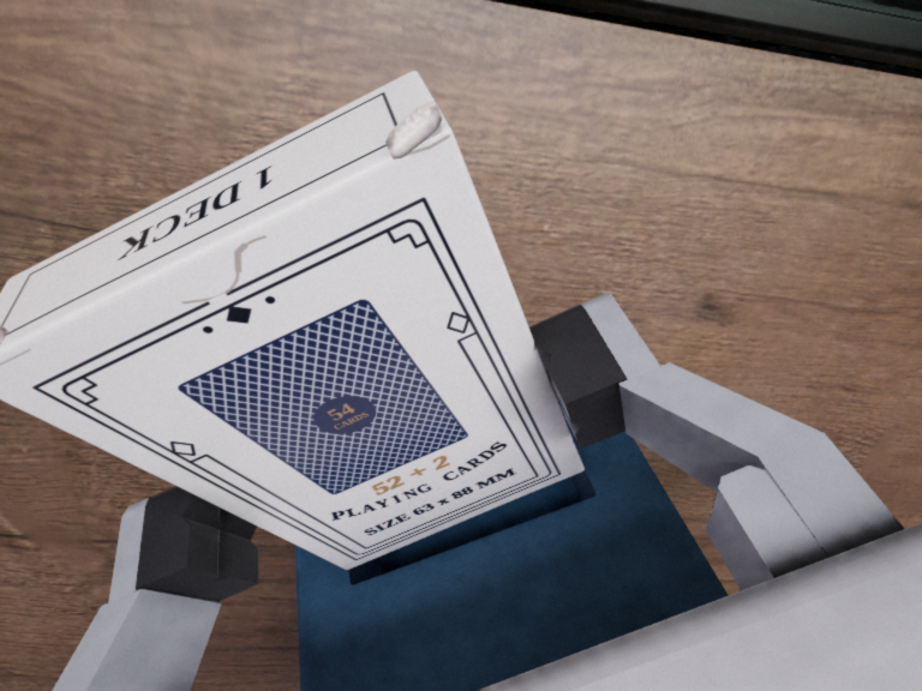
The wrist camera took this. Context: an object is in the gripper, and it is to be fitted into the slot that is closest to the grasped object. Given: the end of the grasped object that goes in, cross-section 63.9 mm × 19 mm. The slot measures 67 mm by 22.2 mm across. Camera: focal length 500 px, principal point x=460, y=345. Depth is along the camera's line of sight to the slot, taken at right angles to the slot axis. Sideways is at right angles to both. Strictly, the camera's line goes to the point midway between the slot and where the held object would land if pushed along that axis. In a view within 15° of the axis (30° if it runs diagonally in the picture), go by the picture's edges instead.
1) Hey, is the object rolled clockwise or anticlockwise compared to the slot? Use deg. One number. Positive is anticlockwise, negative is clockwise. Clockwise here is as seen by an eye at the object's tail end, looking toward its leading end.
-0.9
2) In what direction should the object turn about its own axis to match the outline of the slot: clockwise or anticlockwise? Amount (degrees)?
Anticlockwise, 0.9 degrees
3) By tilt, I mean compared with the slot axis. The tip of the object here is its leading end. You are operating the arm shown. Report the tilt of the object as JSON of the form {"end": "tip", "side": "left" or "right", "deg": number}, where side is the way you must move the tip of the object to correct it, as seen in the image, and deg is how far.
{"end": "tip", "side": "left", "deg": 7.6}
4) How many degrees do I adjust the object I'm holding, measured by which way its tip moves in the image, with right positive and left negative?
-7.6°
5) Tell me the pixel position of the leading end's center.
x=453, y=488
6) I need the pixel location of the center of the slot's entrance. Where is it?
x=462, y=501
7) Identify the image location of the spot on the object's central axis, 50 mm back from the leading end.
x=356, y=384
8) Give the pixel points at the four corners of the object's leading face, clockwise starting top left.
x=339, y=501, x=556, y=408, x=586, y=472, x=346, y=571
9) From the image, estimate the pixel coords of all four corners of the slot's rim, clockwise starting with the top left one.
x=341, y=507, x=562, y=426, x=597, y=495, x=350, y=586
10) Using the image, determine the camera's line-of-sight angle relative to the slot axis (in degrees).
26.4 degrees
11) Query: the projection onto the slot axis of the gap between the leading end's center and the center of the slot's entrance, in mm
10.2 mm
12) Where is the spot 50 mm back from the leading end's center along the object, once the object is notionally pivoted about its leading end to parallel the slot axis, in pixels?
x=390, y=369
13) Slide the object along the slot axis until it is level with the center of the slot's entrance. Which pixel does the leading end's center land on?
x=462, y=504
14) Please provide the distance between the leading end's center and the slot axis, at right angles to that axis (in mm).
0.7 mm
